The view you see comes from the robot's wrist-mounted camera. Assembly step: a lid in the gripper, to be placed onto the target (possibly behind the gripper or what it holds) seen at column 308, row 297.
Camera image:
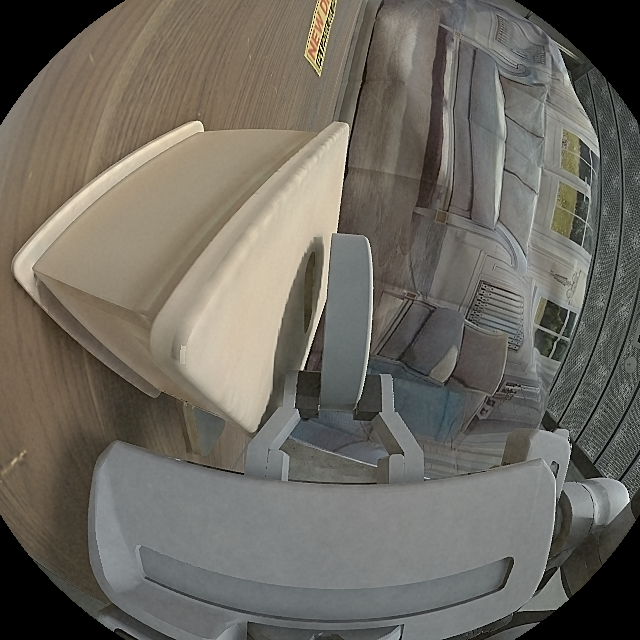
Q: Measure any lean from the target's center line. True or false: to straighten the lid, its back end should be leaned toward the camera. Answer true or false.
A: true

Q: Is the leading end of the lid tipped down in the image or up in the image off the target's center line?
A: Down

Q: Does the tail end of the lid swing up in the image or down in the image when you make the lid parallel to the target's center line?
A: Down

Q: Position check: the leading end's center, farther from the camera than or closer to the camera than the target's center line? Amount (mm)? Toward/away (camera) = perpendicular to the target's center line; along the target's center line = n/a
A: Can't tell exactly from this view: probably between 15.0 mm closer and 1.0 mm closer. I'd look again from closer, or from another side.

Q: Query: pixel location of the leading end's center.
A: (326, 321)

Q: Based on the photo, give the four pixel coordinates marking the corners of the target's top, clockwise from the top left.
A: (350, 121), (330, 288), (276, 451), (176, 362)

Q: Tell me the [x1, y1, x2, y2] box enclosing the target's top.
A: [176, 121, 350, 451]

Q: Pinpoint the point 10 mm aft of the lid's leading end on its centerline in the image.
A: (346, 322)

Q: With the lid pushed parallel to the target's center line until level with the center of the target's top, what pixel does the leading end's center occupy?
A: (302, 315)

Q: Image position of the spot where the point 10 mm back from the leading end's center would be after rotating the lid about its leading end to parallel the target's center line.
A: (345, 326)
